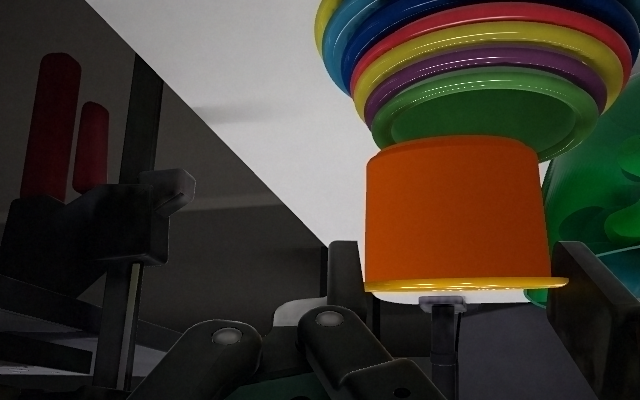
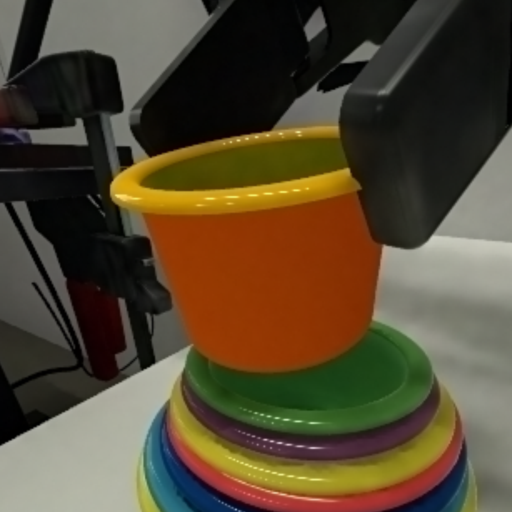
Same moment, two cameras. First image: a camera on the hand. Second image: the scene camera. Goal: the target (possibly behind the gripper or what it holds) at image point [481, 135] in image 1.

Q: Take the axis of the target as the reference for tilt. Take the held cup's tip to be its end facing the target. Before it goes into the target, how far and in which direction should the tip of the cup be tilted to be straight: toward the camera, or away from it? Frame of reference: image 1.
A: 11.3° away from the camera
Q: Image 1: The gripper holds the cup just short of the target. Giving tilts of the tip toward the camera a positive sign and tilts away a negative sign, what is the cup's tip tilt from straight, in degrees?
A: +11.3°
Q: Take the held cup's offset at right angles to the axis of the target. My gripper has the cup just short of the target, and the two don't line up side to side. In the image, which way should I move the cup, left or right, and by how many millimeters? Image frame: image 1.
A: Right, 8.0 mm
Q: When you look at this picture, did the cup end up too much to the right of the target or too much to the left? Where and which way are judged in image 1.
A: left
